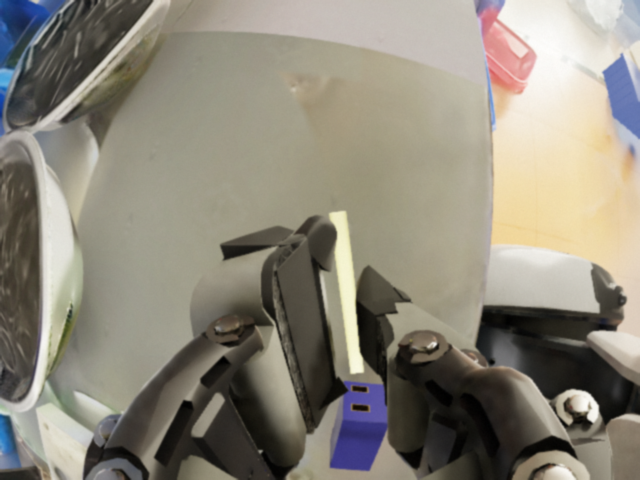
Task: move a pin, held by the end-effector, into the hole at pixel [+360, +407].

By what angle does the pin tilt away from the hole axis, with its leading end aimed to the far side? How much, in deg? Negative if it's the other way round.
8
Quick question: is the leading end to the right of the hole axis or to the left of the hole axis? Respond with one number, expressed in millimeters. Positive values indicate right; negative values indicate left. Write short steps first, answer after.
Leading end at (357, 371), hole at (360, 407)
Gap along the axis ≈ 21.5 mm
Pushed straight in, it lands at (348, 407)
Its miss has a component of 11.9 px left
Scale that way ≈ 2.19 px/mm
Offset = 11.9 / 2.19 = 5.4 mm
=> -5.4
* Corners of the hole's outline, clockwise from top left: (352, 404), (368, 405), (368, 411), (352, 410)
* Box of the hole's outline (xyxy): [352, 404, 368, 411]
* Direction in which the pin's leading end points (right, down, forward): [0.15, 0.95, 0.28]
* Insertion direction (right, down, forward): [-0.12, 0.97, 0.21]
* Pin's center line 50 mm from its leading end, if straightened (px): (380, 256)
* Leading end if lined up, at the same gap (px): (370, 372)
